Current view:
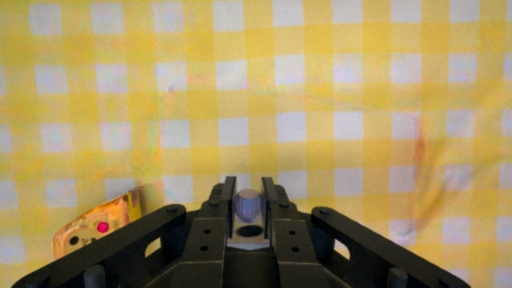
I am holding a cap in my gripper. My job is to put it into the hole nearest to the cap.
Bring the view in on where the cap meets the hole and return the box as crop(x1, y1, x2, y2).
crop(200, 160, 300, 260)
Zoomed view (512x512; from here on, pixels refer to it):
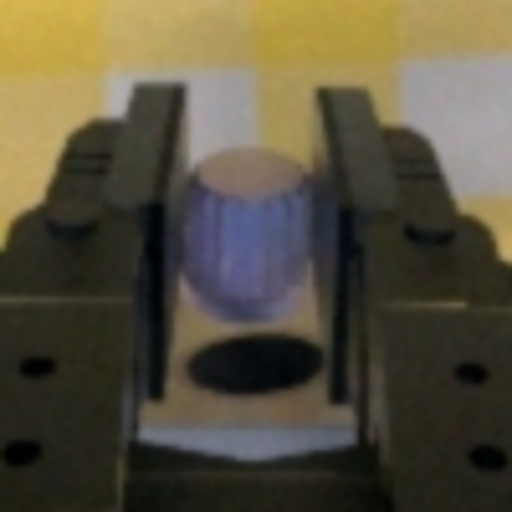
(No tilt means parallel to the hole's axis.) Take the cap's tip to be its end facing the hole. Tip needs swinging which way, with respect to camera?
Toward the camera.
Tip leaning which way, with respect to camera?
Away from the camera.
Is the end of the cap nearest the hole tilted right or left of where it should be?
left
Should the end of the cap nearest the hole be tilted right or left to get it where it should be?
right
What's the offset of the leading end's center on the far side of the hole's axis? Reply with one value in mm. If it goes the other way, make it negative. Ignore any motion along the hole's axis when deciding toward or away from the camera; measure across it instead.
2.7
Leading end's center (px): [247, 285]
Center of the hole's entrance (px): [256, 362]
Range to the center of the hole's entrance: 16.8 cm
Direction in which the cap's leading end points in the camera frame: [-0.03, 0.96, 0.28]
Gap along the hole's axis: 9.2 mm
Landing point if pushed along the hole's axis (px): [252, 354]
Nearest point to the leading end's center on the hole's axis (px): [252, 292]
